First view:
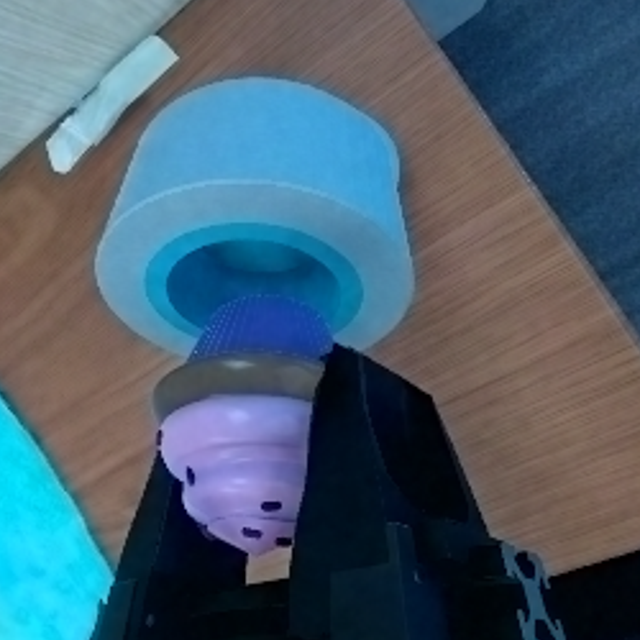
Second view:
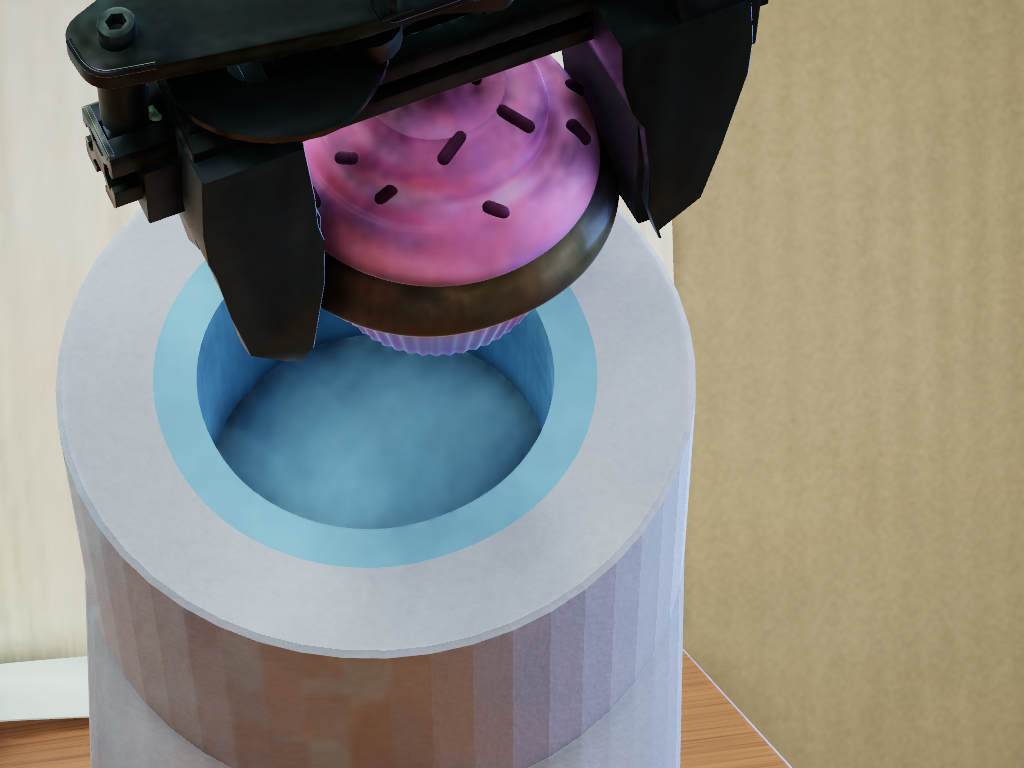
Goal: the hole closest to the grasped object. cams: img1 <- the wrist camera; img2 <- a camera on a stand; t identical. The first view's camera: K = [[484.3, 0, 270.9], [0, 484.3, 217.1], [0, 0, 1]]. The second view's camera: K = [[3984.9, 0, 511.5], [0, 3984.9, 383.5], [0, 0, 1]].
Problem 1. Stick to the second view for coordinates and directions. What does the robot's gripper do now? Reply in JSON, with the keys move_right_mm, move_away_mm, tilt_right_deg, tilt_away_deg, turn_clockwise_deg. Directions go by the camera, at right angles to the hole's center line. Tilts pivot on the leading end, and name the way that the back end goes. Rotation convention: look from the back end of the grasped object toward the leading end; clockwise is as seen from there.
{"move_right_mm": -9.4, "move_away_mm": -6.8, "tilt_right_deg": -1, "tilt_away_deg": -1, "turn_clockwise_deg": 0}
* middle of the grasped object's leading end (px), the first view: (268, 326)
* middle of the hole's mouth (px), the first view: (253, 297)
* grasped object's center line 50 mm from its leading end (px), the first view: (257, 552)
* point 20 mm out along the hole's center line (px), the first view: (248, 358)
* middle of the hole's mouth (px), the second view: (375, 373)
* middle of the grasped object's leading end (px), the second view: (435, 272)
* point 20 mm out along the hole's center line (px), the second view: (371, 299)
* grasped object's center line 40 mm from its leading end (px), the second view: (433, 106)
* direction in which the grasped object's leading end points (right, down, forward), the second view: [-0.01, 0.54, 0.84]
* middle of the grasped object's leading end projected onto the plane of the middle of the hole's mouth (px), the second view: (437, 332)
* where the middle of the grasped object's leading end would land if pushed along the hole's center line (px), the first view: (271, 277)
